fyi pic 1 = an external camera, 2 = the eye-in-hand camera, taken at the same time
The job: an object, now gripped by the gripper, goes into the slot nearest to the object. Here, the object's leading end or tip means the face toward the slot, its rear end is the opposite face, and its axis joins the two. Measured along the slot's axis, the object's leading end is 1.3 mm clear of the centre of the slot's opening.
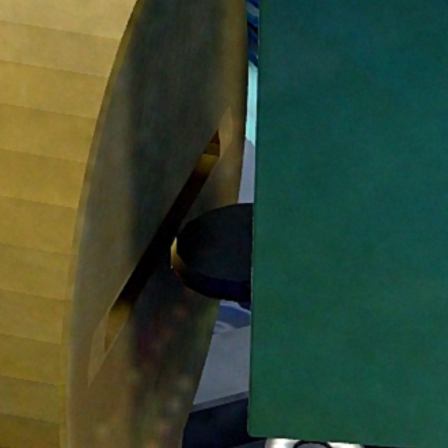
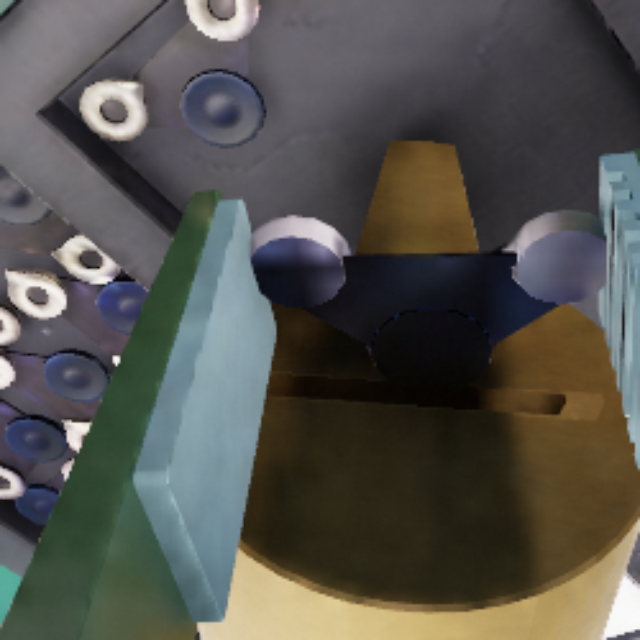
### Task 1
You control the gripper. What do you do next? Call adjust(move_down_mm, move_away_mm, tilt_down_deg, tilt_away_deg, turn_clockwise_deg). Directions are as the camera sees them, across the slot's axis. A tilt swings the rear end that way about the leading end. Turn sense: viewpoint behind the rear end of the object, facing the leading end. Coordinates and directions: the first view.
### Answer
adjust(-1.4, 2.0, 6, -2, 1)
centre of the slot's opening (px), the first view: (166, 232)
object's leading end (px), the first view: (170, 246)
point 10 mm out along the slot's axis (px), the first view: (252, 247)
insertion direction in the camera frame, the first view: [-0.98, -0.16, 0.15]
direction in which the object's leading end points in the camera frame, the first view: [-0.99, -0.06, 0.11]
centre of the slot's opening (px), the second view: (414, 394)
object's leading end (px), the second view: (431, 388)
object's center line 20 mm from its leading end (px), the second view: (430, 285)
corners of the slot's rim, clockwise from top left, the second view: (265, 373), (564, 393), (568, 416), (260, 394)
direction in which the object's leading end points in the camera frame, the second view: [0.05, 0.75, 0.65]
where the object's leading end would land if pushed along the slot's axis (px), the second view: (431, 395)
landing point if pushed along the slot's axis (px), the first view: (159, 244)
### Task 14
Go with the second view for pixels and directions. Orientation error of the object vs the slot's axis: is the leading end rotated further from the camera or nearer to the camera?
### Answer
further
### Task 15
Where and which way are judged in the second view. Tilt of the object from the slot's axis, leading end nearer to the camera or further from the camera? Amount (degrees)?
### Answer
4 degrees further
